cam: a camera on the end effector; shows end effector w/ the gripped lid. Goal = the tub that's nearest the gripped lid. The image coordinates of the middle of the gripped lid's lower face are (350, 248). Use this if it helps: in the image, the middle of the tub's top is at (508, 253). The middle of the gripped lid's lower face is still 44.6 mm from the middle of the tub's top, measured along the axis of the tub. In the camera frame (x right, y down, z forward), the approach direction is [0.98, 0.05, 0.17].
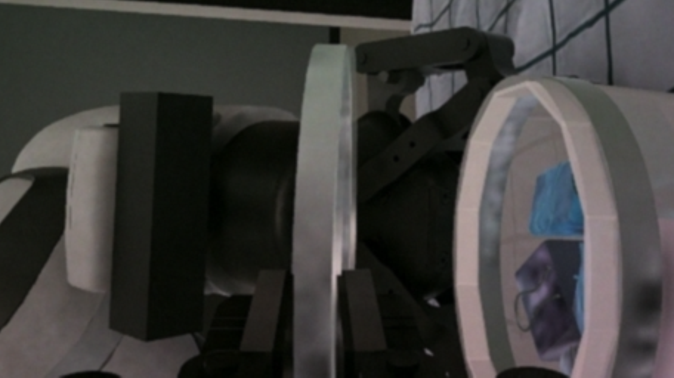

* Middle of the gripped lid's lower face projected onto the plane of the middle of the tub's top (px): (518, 252)
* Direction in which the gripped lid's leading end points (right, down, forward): [1.00, 0.02, -0.03]

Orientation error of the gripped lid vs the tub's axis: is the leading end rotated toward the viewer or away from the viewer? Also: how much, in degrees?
Toward, 11.6°

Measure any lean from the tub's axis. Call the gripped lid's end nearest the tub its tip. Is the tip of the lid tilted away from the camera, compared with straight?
No
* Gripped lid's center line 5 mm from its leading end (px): (330, 248)
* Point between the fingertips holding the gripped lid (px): (314, 332)

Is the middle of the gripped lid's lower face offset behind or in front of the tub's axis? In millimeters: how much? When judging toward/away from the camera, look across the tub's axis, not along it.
In front, 7.2 mm

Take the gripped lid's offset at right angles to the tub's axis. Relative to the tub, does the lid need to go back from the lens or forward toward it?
Back from the lens, 7.2 mm.
